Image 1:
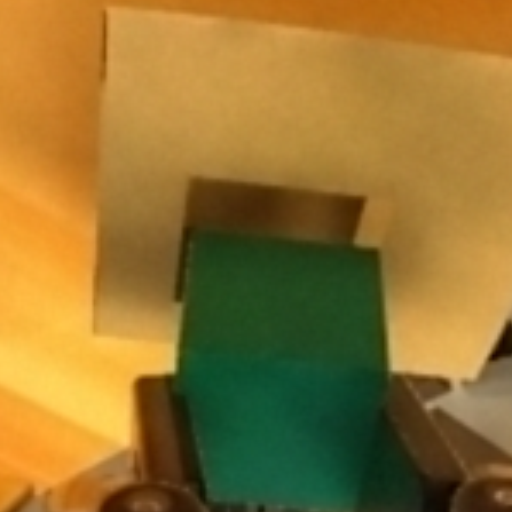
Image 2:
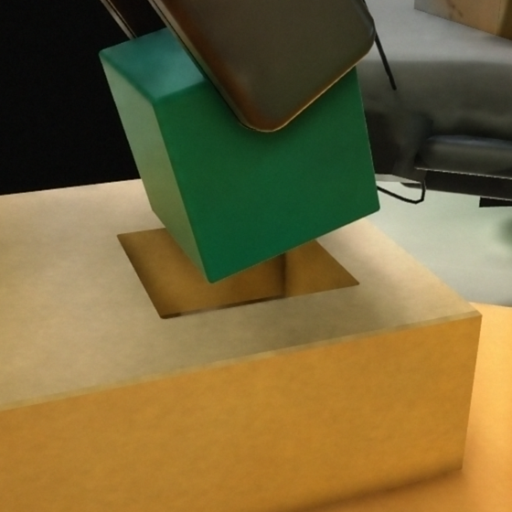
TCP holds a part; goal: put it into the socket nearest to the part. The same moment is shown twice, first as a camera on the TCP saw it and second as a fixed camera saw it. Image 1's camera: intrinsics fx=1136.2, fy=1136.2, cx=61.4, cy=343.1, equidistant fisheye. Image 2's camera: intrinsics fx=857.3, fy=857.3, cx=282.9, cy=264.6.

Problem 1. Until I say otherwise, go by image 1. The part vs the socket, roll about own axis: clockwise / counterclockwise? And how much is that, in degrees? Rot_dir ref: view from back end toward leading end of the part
Counterclockwise, 3 degrees
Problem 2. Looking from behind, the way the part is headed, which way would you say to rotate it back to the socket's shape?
Clockwise.
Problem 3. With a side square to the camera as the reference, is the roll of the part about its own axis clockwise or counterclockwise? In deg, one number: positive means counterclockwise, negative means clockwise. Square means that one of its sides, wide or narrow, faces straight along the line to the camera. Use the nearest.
-5
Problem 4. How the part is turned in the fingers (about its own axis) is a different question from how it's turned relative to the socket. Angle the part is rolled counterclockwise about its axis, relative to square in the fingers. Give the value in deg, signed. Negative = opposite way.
0
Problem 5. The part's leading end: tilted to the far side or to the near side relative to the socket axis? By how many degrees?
Far side, 15 degrees
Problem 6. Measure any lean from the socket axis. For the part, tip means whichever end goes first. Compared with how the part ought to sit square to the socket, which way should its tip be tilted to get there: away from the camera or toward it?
Toward it
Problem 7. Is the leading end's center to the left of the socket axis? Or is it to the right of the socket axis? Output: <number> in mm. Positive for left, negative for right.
0
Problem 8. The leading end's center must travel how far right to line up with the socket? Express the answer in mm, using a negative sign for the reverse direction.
0
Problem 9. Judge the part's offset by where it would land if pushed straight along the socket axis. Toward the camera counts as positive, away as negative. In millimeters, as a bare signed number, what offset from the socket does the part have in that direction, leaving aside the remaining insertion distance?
-5
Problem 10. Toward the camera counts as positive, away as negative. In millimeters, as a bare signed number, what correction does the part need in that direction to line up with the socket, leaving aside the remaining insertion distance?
5
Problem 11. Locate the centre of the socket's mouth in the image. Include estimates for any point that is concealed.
(278, 254)
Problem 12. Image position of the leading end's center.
(277, 310)
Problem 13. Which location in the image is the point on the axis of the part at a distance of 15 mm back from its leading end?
(274, 372)
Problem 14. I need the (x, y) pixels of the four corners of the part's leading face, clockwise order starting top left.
(192, 226), (380, 246), (352, 387), (181, 369)
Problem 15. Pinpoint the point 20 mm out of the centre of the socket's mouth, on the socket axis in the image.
(274, 356)
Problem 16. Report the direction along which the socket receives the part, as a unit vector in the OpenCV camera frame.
[0.14, -0.81, 0.57]
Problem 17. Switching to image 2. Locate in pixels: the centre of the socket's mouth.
(231, 258)
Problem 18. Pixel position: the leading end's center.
(260, 211)
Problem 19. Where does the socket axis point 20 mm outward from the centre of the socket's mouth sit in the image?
(230, 140)
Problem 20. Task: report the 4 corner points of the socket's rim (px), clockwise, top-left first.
(115, 234), (285, 210), (361, 284), (161, 319)
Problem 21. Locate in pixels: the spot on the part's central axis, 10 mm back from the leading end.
(246, 157)
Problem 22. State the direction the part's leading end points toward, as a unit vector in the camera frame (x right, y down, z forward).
[0.21, 0.82, 0.54]
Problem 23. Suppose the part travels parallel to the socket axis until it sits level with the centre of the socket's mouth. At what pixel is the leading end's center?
(260, 251)
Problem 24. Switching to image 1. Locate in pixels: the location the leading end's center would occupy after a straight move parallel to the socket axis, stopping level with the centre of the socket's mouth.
(278, 276)
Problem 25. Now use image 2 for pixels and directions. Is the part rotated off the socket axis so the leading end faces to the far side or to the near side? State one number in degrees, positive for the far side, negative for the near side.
+7
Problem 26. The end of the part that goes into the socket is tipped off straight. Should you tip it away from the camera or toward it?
toward
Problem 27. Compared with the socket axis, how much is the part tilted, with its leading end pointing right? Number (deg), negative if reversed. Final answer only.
+13
